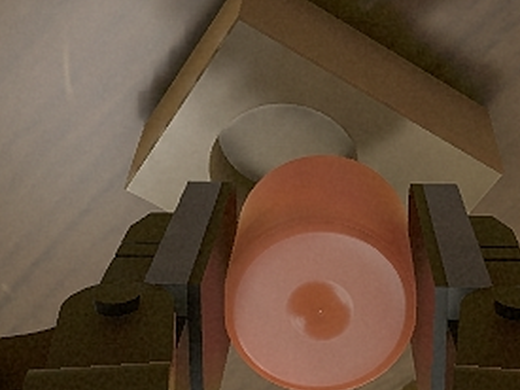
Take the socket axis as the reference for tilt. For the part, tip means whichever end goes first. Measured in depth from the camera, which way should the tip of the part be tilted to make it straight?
Toward the camera
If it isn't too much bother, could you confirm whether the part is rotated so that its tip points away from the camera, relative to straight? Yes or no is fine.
Yes
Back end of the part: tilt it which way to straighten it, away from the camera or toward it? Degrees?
Away from the camera, 11°
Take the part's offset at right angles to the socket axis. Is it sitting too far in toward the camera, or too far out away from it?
Too far in toward the camera
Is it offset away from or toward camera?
Toward
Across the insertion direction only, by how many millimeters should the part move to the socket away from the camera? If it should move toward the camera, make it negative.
+7 mm
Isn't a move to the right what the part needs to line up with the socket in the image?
No
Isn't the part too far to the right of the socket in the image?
Yes
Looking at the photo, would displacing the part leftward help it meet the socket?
Yes
